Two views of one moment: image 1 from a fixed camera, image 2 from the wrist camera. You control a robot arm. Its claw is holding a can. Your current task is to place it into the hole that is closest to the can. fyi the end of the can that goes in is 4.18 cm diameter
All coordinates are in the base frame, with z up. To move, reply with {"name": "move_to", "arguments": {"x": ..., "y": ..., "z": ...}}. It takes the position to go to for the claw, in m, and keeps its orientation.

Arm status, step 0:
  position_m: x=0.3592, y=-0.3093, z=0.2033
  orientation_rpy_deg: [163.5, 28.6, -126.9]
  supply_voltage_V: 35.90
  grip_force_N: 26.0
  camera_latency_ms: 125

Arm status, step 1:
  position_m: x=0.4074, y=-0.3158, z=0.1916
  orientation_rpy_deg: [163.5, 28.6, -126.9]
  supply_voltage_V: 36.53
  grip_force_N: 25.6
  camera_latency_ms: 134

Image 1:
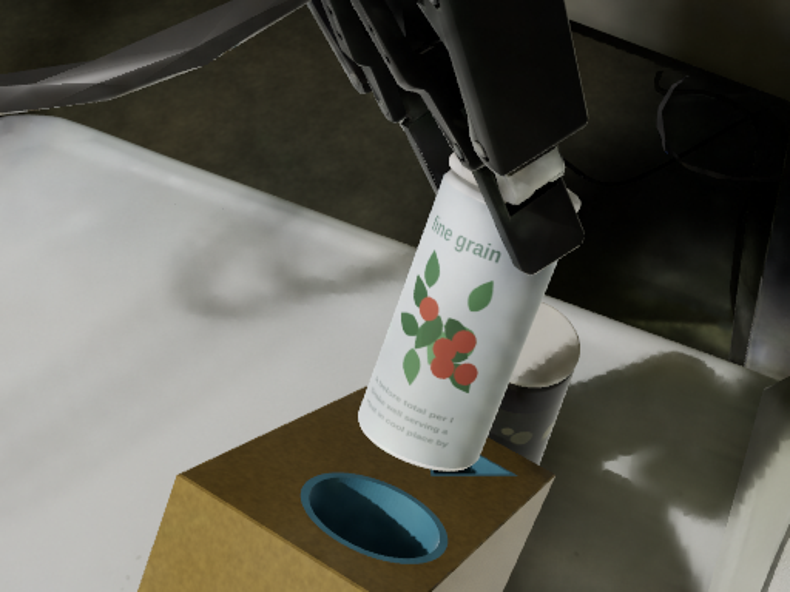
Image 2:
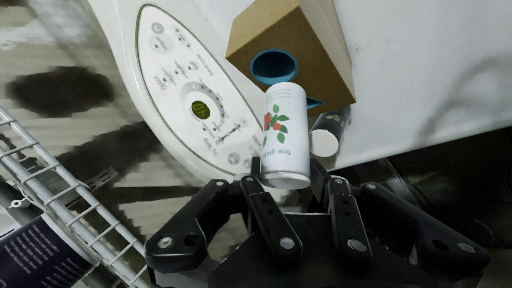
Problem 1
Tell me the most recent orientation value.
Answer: [163.5, 28.6, -126.9]
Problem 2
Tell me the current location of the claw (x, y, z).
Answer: x=0.4074, y=-0.3158, z=0.1916
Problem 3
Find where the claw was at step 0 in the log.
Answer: x=0.3592, y=-0.3093, z=0.2033
